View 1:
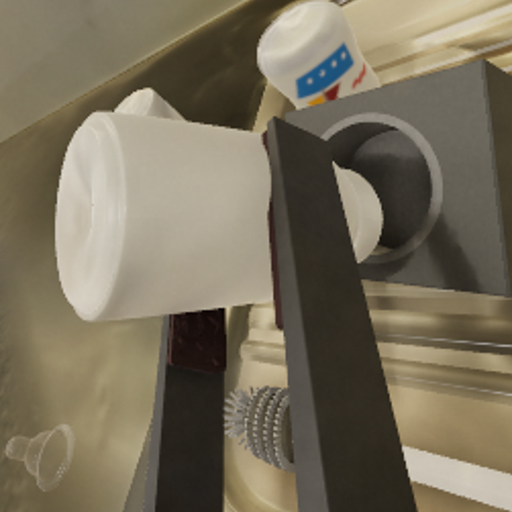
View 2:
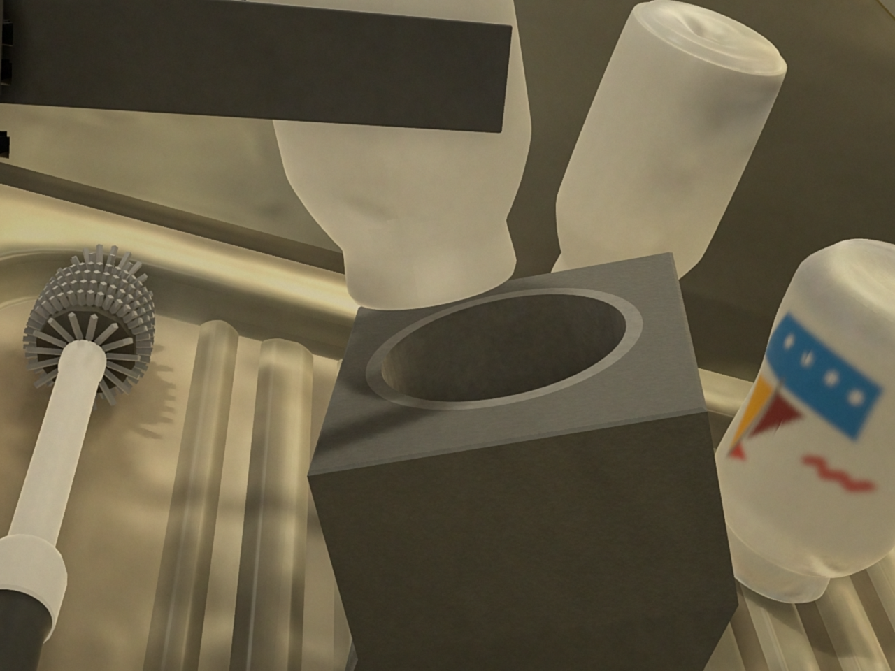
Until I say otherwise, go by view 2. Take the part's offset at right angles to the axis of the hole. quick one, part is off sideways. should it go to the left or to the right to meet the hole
to the right
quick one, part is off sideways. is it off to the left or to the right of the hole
to the left
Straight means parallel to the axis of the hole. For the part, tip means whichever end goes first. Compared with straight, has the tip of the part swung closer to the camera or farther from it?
closer
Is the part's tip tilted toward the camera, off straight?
Yes.
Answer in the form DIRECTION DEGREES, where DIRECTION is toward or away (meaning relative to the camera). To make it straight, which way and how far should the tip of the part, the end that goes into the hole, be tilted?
away 5
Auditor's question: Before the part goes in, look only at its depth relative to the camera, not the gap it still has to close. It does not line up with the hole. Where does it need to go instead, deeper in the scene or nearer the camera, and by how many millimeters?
Nearer the camera, 1.4 mm
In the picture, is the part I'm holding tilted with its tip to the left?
Yes
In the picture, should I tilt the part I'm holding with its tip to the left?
No
